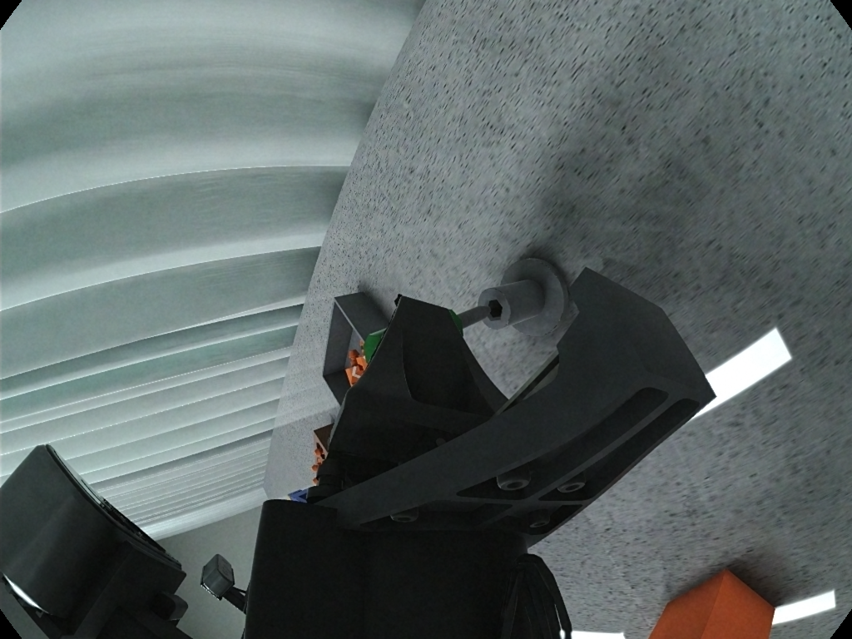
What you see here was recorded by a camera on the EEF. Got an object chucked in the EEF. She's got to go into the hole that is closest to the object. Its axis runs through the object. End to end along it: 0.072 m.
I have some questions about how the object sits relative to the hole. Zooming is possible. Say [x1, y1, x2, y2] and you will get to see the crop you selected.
[430, 250, 530, 350]
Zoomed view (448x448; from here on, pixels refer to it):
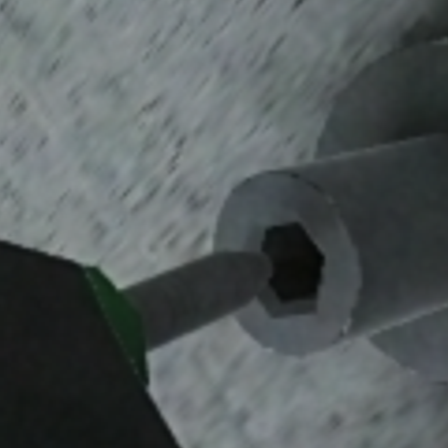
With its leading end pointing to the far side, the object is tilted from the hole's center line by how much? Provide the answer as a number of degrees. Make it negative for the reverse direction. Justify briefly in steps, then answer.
If it were straight, the object would be seen about 42° from end-on
It's seen about 36° from end-on
Its back end leans 42 - 36 = 6° to the near side, so its leading end points to the far side
Final answer: +6
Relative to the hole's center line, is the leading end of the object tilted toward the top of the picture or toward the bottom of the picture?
up
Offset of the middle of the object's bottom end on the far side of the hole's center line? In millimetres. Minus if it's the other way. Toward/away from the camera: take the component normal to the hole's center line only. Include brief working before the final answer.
Leading end at [262, 265], hole at [282, 264]
Gap along the axis ≈ 5.5 mm
Pushed straight in, it lands at [293, 256]
Its miss has a component of 12.6 px to the near side
Scale that way ≈ 6.57 px/mm
Offset = 12.6 / 6.57 = 1.9 mm
Final answer: -1.9
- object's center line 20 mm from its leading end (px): [156, 311]
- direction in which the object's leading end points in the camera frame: [0.68, -0.26, 0.69]
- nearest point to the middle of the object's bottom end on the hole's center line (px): [252, 273]
